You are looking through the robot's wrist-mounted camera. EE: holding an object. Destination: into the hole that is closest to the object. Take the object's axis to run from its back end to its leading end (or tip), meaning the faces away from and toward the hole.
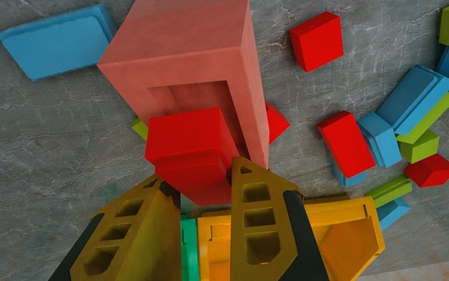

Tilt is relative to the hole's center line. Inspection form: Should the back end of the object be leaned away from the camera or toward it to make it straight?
The back end should be leaned 2° toward the camera.
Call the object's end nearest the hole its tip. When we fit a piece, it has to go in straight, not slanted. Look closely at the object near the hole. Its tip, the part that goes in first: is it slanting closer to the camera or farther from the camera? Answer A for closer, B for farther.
A
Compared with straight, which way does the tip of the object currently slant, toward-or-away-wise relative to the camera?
Toward the camera
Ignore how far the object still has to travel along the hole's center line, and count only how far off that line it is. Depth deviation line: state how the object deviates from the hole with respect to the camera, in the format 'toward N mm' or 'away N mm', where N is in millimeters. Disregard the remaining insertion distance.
away 3.7 mm
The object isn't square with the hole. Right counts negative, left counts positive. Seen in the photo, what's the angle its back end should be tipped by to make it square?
10°
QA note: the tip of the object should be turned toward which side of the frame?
Right
